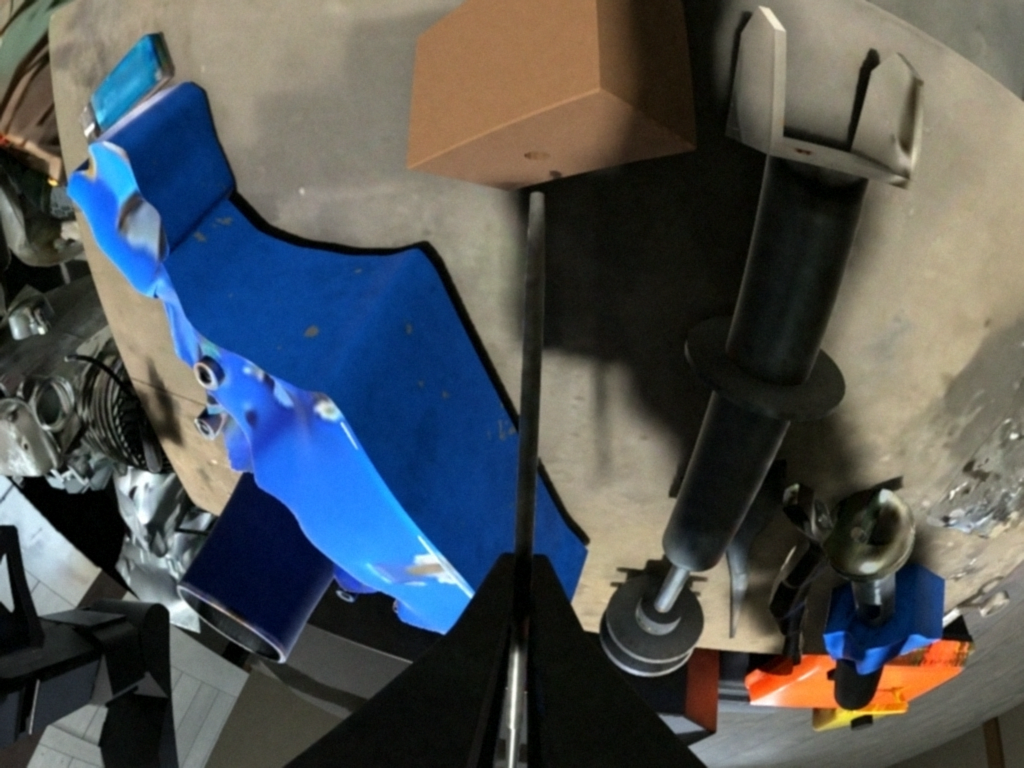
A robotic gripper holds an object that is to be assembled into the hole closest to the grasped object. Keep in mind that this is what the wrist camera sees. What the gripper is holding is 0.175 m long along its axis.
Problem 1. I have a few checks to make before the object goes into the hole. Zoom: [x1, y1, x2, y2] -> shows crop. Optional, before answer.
[440, 50, 700, 310]
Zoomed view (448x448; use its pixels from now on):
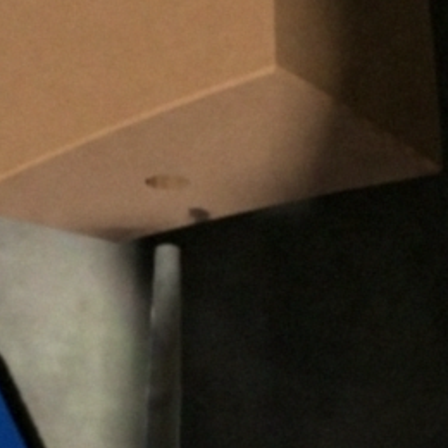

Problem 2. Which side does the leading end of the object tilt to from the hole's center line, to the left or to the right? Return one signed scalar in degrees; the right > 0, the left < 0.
1

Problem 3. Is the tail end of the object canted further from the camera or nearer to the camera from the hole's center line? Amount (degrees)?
Nearer, 6°

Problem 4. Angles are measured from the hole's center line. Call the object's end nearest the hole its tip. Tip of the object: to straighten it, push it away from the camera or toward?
Toward

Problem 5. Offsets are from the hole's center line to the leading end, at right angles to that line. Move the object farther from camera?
Yes

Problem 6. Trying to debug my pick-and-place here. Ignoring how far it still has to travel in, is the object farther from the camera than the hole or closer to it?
Closer
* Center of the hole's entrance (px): (167, 182)
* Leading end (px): (168, 249)
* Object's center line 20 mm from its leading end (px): (163, 399)
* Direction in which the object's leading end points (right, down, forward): [0.04, -1.00, -0.03]
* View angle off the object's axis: 69°
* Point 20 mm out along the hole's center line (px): (165, 326)
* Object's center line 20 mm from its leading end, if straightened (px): (165, 401)
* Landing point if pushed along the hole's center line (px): (169, 176)
